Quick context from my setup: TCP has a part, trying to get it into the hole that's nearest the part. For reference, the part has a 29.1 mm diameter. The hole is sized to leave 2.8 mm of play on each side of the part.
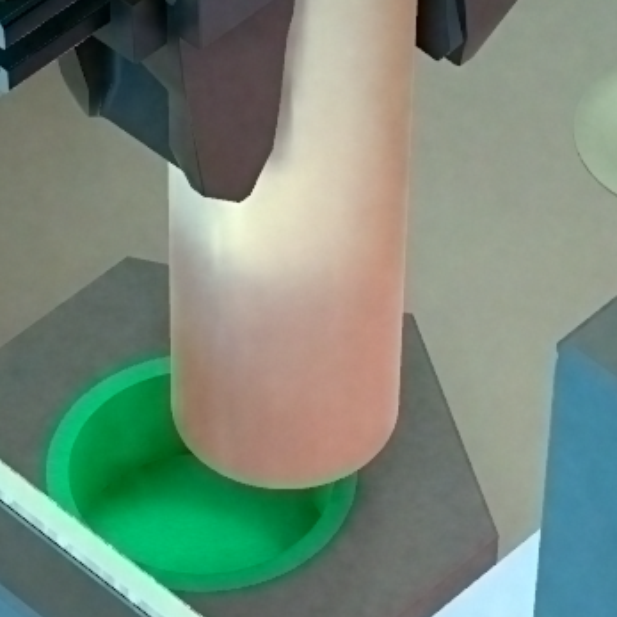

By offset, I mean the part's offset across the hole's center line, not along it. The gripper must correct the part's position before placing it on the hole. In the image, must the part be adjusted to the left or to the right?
To the left
